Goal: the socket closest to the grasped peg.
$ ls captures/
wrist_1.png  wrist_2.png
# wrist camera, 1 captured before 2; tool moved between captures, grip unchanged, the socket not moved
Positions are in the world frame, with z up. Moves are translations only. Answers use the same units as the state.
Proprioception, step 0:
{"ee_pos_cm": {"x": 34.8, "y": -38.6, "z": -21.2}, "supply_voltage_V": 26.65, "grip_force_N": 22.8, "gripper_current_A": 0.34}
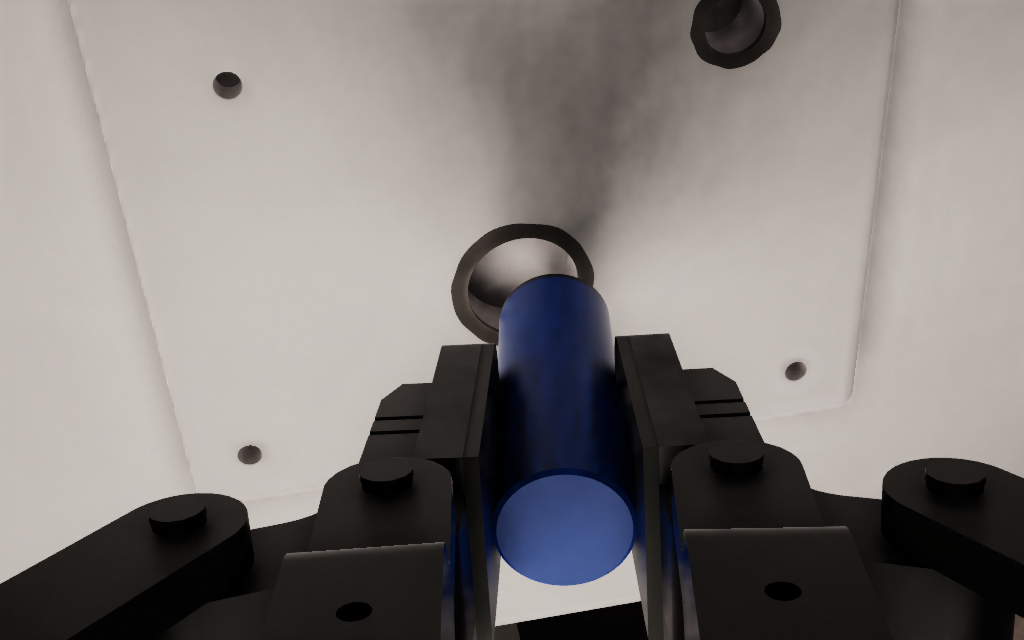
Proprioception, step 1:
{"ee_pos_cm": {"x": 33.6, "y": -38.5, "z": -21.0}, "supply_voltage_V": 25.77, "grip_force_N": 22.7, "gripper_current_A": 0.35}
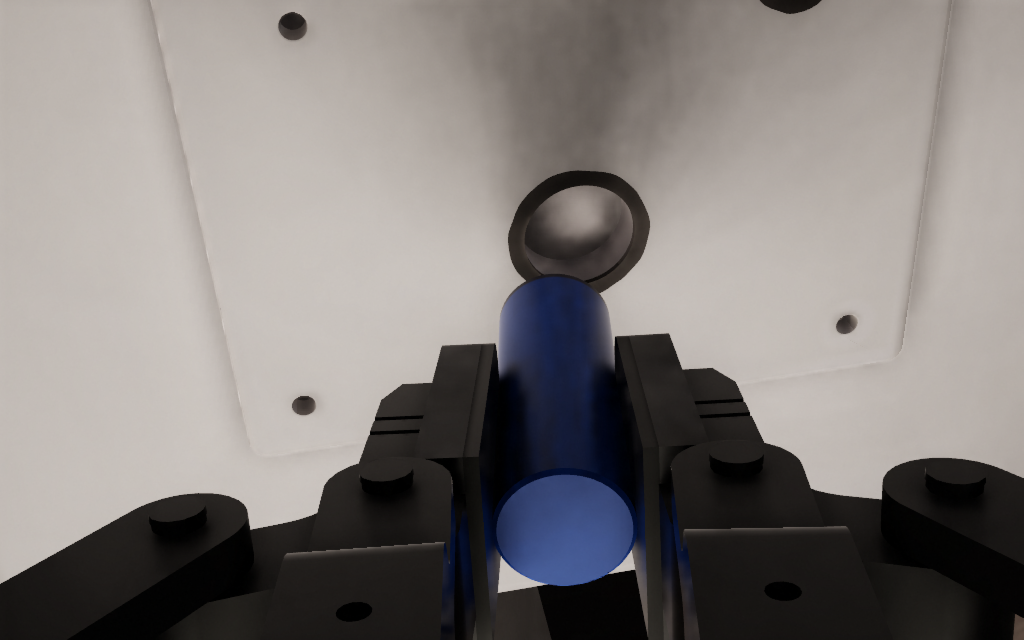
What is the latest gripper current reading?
0.35 A
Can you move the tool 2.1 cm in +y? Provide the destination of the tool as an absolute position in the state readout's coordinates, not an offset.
{"x": 33.6, "y": -36.4, "z": -21.0}
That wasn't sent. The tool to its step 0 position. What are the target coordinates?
{"x": 34.8, "y": -38.6, "z": -21.2}
